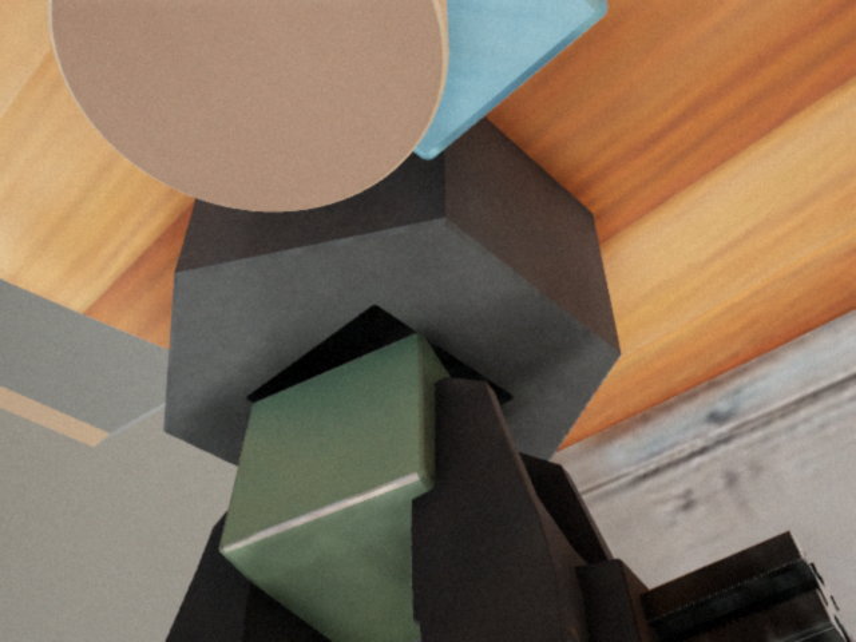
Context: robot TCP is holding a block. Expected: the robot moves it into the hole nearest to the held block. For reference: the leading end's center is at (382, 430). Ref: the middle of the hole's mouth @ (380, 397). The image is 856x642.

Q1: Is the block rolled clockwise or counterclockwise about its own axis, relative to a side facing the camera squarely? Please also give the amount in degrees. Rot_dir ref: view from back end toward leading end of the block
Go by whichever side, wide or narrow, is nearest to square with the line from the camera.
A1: counterclockwise, 30.9°
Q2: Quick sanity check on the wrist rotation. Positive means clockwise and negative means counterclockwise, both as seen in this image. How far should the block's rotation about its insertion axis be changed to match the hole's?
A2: -17.6°
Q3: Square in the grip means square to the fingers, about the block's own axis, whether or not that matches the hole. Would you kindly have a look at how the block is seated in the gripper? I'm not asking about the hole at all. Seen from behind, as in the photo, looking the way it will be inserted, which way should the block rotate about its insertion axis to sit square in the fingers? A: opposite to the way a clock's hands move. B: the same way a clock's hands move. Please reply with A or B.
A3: A
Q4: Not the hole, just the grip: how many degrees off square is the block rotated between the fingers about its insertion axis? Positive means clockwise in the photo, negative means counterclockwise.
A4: 8.4°
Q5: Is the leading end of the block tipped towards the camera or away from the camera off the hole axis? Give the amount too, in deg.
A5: away, 11.6°
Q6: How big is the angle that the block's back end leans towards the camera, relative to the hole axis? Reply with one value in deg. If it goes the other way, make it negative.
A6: +11.6
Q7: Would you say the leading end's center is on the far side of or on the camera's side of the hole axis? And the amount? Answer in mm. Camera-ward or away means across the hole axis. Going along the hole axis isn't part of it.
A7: far side, 2.5 mm
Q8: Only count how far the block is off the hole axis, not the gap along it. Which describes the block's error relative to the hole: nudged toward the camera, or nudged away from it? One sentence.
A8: It's nudged away from the camera.
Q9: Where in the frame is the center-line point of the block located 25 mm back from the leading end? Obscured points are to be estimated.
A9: (377, 560)
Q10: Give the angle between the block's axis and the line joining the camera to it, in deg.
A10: 43.1°
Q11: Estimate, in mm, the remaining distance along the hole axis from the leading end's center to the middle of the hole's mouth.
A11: 4.5 mm
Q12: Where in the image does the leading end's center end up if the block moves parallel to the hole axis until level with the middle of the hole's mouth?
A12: (383, 407)
